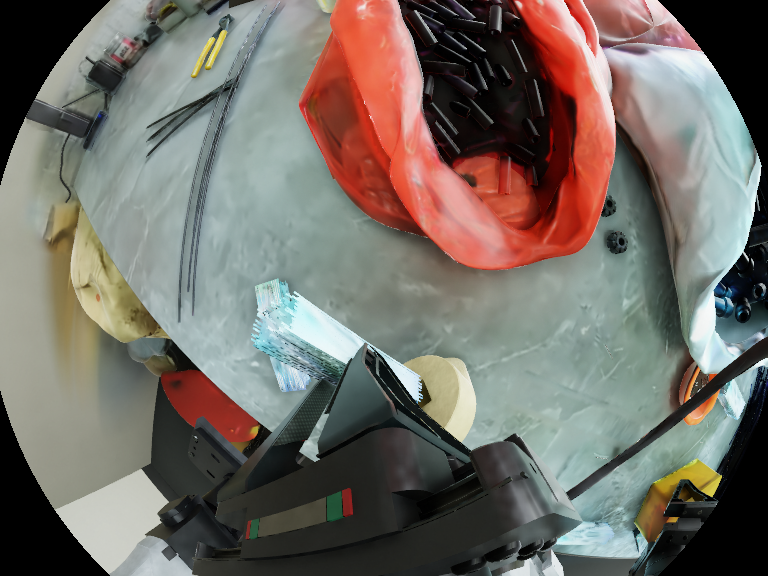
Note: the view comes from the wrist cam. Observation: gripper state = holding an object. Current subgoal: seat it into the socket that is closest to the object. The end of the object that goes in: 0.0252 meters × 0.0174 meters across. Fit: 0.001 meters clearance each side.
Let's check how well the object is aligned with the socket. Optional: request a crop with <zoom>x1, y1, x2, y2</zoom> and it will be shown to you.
<zoom>260, 300, 450, 490</zoom>
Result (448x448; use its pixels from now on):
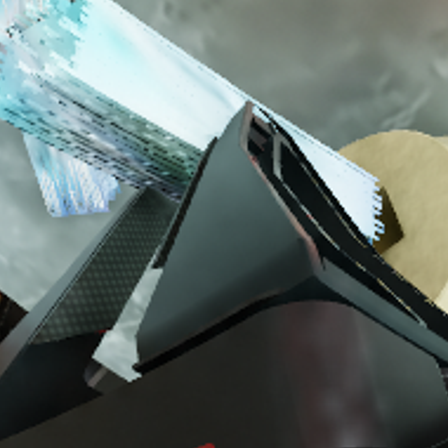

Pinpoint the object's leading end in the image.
(340, 222)

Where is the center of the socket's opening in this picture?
(352, 239)

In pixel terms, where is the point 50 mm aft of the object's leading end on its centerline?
(213, 156)

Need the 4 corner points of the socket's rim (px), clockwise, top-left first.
(305, 241), (383, 185), (406, 236), (320, 295)

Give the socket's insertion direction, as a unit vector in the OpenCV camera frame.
[0.64, 0.66, 0.40]

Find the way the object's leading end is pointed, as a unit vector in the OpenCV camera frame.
[0.57, 0.54, 0.62]

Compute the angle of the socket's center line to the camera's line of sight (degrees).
47°

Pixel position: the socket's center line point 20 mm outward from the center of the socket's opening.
(303, 204)

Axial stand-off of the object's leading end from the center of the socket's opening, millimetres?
3.4 mm

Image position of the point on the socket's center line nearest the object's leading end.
(345, 234)

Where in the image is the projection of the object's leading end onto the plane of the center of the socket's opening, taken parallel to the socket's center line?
(347, 227)

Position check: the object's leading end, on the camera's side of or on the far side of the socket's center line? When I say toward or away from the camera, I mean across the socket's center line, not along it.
far side

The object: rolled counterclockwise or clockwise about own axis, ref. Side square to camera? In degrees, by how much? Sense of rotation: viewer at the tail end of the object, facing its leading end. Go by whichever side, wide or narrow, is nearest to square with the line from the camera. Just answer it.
counterclockwise, 34°

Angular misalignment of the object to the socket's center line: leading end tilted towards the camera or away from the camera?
away

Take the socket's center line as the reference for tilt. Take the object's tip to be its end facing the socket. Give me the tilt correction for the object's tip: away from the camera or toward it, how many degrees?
Toward the camera, 13°

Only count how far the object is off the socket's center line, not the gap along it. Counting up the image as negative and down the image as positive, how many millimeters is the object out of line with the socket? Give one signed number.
-1.8 mm

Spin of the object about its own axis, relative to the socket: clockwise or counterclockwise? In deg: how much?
clockwise, 23°

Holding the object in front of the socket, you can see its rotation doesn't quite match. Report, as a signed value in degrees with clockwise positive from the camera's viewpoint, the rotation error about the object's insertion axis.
+23 degrees

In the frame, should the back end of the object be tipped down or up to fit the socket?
up

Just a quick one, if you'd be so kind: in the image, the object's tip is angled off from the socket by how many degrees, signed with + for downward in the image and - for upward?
-6°

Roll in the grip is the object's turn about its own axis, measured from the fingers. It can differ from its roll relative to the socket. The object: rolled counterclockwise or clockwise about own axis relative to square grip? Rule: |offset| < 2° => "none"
clockwise

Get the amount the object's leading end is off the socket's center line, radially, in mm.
4.7 mm
